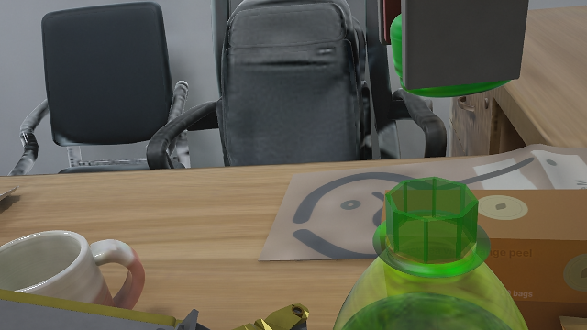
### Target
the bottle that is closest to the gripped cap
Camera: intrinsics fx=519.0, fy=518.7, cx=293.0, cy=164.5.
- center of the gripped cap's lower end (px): (457, 76)
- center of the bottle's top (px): (430, 197)
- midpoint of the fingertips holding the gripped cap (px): (438, 44)
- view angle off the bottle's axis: 59.9°

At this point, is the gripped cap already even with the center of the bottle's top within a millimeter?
no
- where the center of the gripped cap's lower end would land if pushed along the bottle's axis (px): (454, 190)

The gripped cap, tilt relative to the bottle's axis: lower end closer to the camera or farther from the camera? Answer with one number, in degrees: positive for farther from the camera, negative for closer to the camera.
1.8

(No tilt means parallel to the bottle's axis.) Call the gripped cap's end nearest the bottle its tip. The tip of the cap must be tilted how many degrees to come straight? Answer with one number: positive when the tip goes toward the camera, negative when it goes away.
+1.8°

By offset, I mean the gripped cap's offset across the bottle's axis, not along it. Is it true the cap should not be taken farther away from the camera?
Yes

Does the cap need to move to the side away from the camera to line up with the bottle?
No

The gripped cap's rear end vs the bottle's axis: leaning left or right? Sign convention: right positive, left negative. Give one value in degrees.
-6.2

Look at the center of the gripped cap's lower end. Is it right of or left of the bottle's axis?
right

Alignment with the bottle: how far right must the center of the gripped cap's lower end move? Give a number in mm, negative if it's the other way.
-6
